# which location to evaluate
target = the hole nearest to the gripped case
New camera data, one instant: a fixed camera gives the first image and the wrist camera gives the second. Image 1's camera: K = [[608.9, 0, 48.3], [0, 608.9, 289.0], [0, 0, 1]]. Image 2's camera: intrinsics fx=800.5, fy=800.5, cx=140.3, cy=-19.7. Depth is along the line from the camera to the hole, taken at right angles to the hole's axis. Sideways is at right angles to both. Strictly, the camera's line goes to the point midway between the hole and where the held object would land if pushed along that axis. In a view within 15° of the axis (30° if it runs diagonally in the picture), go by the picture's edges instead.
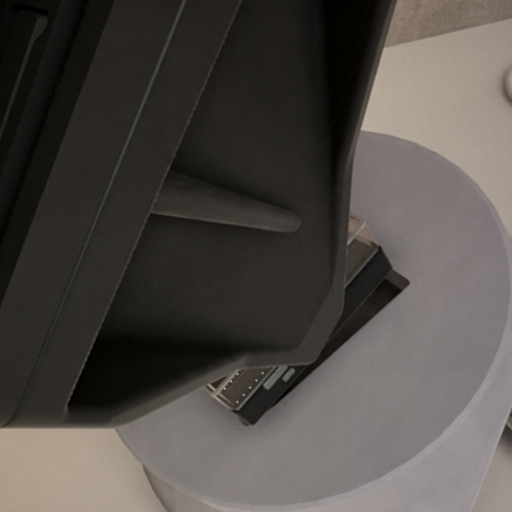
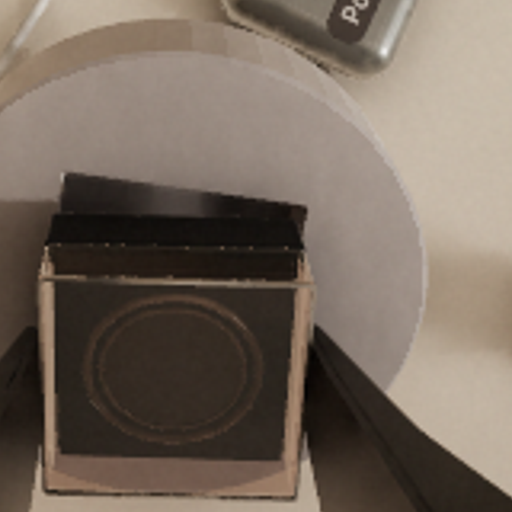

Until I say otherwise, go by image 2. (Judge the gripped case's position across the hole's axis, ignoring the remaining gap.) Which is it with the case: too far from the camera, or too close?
Too far from the camera, 2 mm.
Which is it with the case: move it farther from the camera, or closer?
Move it closer to the camera, 2 mm.
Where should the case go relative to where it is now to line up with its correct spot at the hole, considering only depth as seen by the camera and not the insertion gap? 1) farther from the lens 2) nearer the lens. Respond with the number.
2
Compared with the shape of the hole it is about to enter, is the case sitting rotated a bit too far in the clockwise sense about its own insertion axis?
No
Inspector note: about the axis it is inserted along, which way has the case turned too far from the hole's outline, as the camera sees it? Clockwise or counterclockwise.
counterclockwise
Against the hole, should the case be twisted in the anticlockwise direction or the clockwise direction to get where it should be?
clockwise
